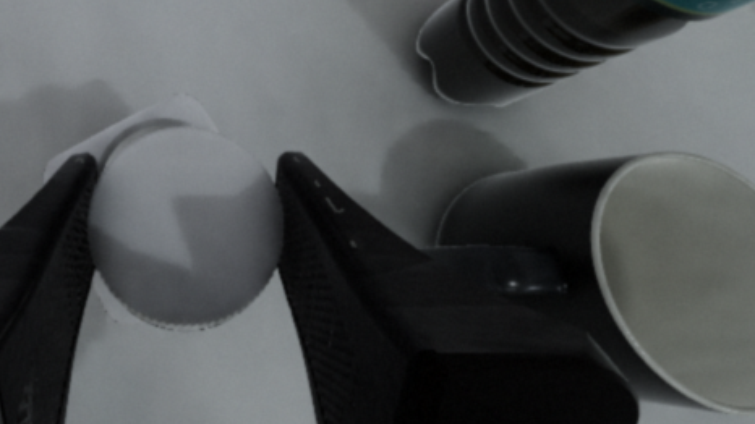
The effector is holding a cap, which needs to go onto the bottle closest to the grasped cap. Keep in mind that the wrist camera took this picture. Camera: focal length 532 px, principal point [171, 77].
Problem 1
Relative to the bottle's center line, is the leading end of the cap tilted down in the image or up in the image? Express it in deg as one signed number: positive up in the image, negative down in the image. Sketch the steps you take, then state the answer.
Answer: Leading end at [184, 233]
10 mm back along its center line: [185, 223]
If it were straight, that would be at [190, 230]
The difference has a component of 6.8 px up in the image
At about 4.75 px/mm, that's 6.8 / 4.75 = 1.4 mm
Its top leans asin(1.4 / 10) = 8° that way, so its leading end points down in the image
So: -8
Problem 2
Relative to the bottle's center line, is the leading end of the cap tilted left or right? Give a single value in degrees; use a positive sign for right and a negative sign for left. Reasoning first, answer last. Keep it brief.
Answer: Leading end at [184, 233]
10 mm back along its center line: [185, 223]
If it were straight, that would be at [190, 230]
The difference has a component of 4.9 px left
At about 4.56 px/mm, that's 4.9 / 4.56 = 1.1 mm
Its top leans asin(1.1 / 10) = 6° that way, so its leading end points right
So: 6
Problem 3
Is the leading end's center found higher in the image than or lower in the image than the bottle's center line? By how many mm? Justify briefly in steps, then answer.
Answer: Leading end at [184, 233], bottle at [165, 187]
Gap along the axis ≈ 8.9 mm
Pushed straight on, it lands at [180, 235]
Its miss has a component of 48.3 px down in the image
Scale that way ≈ 4.03 px/mm
Offset = 48.3 / 4.03 = 12.0 mm
So: lower, 12.0 mm
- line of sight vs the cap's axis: 12°
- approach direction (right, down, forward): [-0.10, 0.34, 0.94]
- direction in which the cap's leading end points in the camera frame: [0.01, 0.47, 0.88]
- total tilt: 10°
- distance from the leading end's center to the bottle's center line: 12.6 mm
